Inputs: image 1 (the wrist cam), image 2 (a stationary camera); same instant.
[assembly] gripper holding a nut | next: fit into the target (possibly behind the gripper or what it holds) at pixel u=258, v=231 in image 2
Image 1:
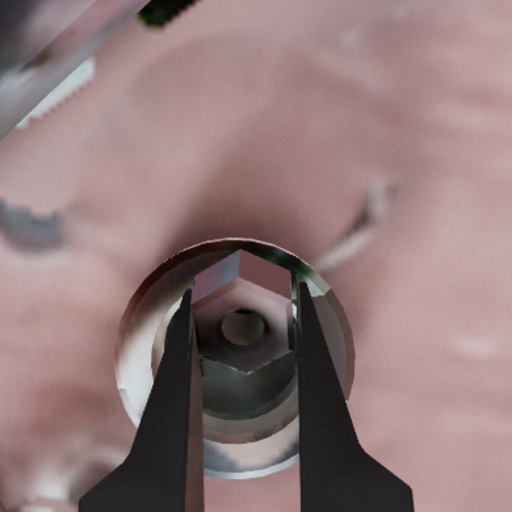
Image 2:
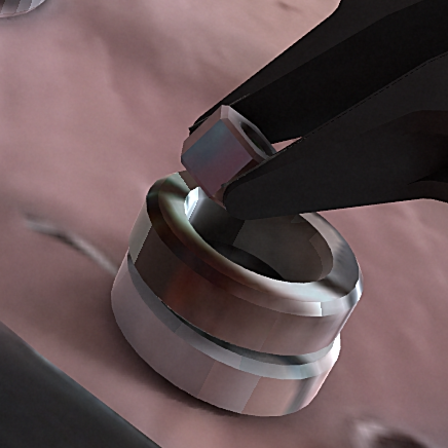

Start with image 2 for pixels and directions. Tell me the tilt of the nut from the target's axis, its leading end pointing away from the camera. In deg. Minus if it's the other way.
-12
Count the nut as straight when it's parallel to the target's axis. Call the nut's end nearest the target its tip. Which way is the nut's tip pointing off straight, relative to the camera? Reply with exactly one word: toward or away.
toward
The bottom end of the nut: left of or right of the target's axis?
left
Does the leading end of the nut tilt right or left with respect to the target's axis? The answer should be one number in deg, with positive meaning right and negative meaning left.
-20
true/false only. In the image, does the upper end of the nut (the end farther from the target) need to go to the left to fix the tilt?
true
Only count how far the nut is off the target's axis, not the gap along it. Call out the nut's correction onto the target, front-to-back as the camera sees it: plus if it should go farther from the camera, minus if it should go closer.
+4.6 mm
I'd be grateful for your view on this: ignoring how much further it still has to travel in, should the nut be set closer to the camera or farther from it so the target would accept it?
farther
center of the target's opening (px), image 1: (234, 361)
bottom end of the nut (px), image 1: (244, 294)
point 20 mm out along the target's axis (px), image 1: (231, 389)
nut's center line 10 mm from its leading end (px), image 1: (242, 330)
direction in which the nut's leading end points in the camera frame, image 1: [0.06, -0.44, 0.90]
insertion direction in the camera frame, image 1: [0.05, -0.04, 1.00]
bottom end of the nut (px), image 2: (210, 182)
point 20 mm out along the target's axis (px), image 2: (312, 128)
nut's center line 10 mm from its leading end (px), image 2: (256, 139)
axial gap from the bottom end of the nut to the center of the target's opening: 6.4 mm
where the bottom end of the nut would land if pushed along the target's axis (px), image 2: (194, 214)
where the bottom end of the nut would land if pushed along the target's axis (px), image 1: (245, 290)
